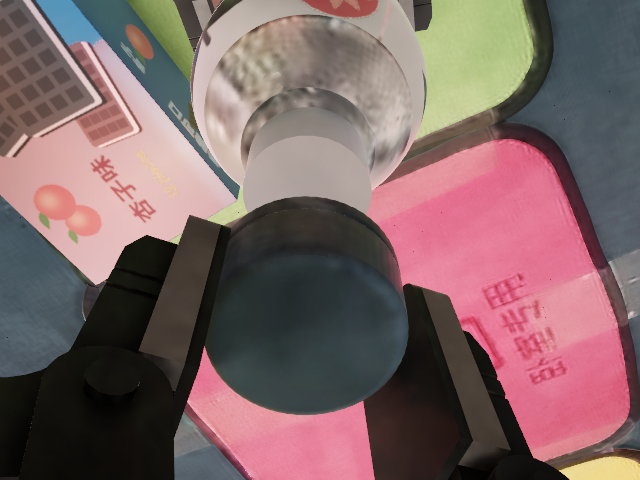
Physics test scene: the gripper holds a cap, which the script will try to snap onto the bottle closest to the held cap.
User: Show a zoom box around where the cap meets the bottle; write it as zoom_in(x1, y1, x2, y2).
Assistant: zoom_in(130, 40, 460, 370)
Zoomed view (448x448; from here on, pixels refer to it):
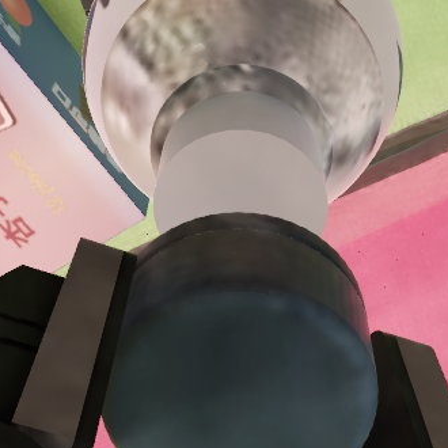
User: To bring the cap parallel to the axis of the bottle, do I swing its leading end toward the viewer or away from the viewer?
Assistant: toward
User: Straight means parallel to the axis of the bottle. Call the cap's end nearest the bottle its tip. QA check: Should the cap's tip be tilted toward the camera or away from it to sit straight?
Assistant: The tip should be tilted 4.0° toward the camera.
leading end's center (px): (238,324)
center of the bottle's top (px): (240,210)
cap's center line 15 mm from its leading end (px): (239,396)
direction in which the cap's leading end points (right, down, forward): [-0.02, -0.48, 0.87]
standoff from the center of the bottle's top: 29.6 mm
